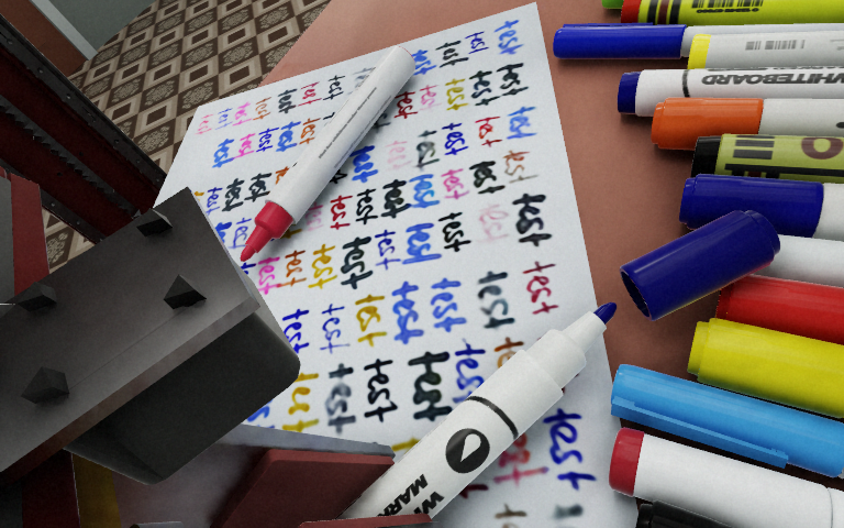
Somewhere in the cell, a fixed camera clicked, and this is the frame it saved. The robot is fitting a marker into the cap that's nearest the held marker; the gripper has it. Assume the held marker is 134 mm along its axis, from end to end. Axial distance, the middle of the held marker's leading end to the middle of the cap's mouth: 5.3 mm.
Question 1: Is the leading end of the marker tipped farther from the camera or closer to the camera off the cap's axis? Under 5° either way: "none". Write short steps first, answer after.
If it were straight, the marker would be seen about 82° from end-on
It's seen about 74° from end-on
Its tail end leans 82 - 74 = 8° closer to the camera, so its leading end points farther from the camera
Answer: Farther

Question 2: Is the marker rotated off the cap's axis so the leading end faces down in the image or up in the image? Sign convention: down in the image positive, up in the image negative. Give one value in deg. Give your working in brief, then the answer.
Leading end at [615, 303]
50 mm back along its center line: [476, 431]
If it were straight, that would be at [450, 383]
The difference has a component of 53.2 px down in the image
At about 3.84 px/mm, that's 53.2 / 3.84 = 13.9 mm
Its tail end leans asin(13.9 / 50) = 16° that way, so its leading end points up in the image
Answer: -16
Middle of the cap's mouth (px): [634, 294]
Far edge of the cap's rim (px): [630, 296]
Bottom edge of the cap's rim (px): [648, 317]
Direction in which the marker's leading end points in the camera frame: [0.75, -0.66, 0.06]
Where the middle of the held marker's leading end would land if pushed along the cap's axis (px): [634, 293]
